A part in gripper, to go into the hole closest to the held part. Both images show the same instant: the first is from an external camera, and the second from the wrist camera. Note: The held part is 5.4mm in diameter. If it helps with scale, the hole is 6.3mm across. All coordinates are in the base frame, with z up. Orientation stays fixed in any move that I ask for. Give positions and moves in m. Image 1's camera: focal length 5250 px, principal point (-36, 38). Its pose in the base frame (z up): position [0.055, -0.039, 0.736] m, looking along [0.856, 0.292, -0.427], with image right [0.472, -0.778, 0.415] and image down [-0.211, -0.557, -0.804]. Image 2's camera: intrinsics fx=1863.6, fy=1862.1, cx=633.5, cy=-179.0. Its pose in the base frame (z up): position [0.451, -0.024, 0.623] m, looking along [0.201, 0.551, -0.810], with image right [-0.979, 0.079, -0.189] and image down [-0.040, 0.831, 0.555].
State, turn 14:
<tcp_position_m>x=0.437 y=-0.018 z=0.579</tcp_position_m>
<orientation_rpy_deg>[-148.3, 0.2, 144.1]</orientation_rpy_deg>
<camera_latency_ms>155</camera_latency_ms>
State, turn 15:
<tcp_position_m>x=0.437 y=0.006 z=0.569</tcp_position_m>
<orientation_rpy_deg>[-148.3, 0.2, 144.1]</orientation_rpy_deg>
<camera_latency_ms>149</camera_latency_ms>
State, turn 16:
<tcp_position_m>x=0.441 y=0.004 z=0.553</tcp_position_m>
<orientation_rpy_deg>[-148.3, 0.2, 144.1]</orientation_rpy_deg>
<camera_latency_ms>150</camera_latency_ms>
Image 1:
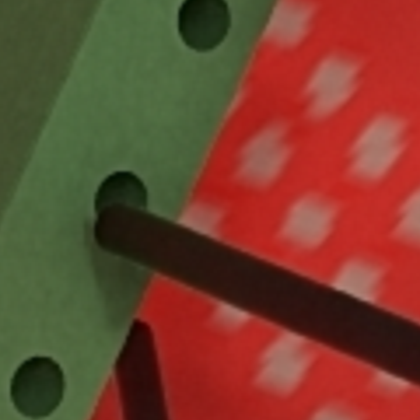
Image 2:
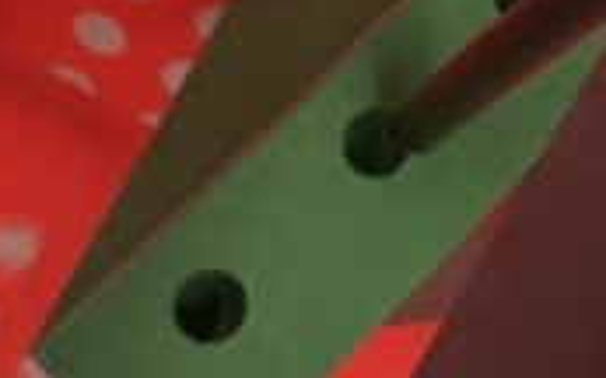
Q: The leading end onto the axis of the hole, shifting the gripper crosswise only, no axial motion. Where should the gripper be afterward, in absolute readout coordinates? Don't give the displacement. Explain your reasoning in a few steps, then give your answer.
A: Now at x=0.441 y=0.004 z=0.553
Move by x=0.002 y=0.000 z=0.002
x: 0.441 + 0.002 = 0.443
y: 0.004 + 0.000 = 0.004
z: 0.553 + 0.002 = 0.555
Answer: x=0.443 y=0.004 z=0.555

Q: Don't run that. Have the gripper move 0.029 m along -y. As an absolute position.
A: x=0.441 y=-0.025 z=0.553
